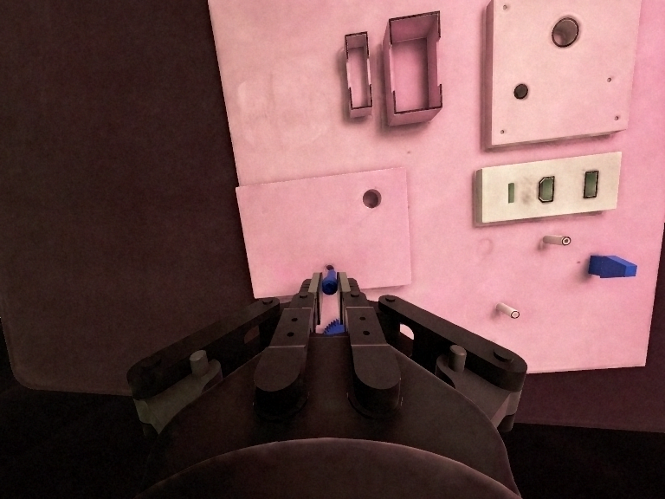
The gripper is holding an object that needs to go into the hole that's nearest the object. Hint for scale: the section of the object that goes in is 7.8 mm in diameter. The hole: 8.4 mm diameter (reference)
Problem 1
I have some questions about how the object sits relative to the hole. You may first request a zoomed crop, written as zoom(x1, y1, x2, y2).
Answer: zoom(290, 220, 390, 320)
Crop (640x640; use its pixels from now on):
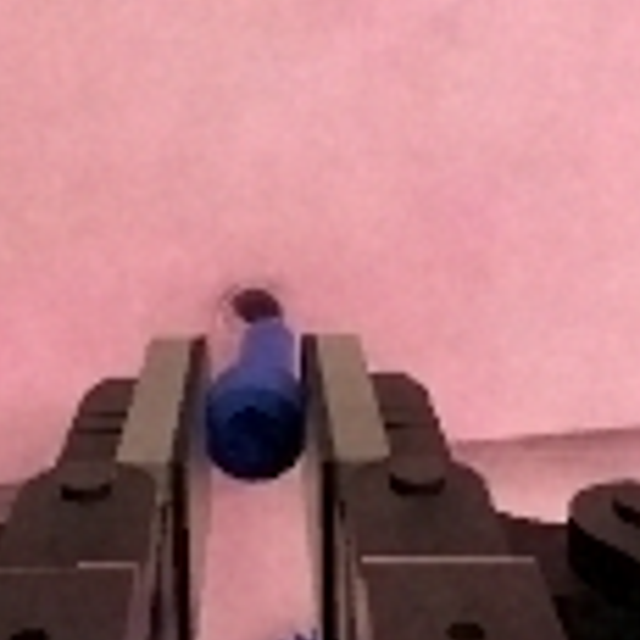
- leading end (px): [268, 344]
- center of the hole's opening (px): [253, 318]
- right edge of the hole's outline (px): [282, 318]
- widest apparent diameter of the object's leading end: 58 px
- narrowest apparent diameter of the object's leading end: 53 px
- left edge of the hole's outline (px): [223, 318]
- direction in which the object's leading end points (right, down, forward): [0.06, -0.27, 0.96]
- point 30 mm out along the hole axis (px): [240, 380]
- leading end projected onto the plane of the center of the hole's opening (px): [271, 321]
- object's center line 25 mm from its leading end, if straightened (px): [259, 403]
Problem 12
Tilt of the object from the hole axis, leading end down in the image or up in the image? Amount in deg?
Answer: up, 7 deg
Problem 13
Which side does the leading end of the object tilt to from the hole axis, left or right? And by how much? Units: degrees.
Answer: right, 2 deg
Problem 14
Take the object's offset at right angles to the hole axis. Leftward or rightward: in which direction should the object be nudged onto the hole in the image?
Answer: Leftward
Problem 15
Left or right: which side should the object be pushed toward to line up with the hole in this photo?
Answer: left
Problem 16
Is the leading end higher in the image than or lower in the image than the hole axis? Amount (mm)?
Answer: lower, 0.5 mm
